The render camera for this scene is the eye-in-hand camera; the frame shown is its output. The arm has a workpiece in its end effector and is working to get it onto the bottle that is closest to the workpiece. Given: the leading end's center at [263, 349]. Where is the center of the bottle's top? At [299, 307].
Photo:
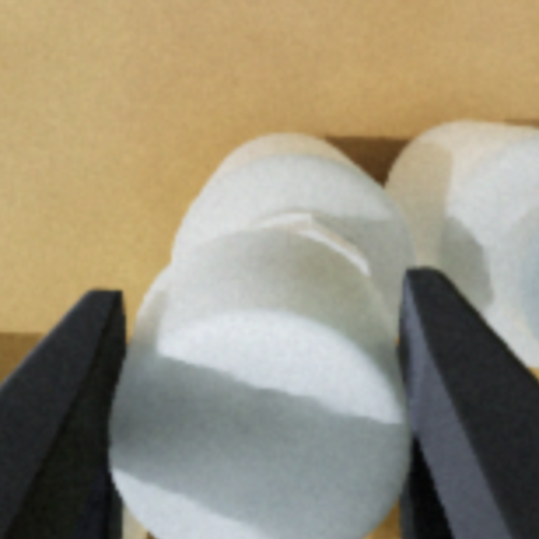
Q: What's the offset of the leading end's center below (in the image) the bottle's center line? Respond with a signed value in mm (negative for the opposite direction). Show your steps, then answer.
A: Leading end at [263, 349], bottle at [299, 307]
Gap along the axis ≈ 35.6 mm
Pushed straight on, it lands at [265, 293]
Its miss has a component of 13.9 px up in the image
Scale that way ≈ 7.82 px/mm
Offset = 13.9 / 7.82 = 1.8 mm
So: -1.8
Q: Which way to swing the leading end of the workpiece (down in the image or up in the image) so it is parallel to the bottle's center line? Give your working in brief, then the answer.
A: Leading end at [263, 349]
20 mm back along its center line: [259, 439]
If it were straight, that would be at [262, 397]
The difference has a component of 43.2 px down in the image
At about 11.51 px/mm, that's 43.2 / 11.51 = 3.8 mm
Its tail end leans asin(3.8 / 20) = 11° that way, so its leading end points up in the image
So: down
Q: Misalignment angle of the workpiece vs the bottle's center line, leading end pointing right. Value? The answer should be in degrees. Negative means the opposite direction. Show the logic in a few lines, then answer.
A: Leading end at [263, 349]
20 mm back along its center line: [259, 439]
If it were straight, that would be at [262, 397]
The difference has a component of 2.5 px left
At about 12.36 px/mm, that's 2.5 / 12.36 = 0.2 mm
Its tail end leans asin(0.2 / 20) = 1° that way, so its leading end points right
So: 1
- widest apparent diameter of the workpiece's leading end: 262 px
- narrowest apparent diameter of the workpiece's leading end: 234 px
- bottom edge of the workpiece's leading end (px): [263, 463]
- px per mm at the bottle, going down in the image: 7.8
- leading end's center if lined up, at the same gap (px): [307, 367]
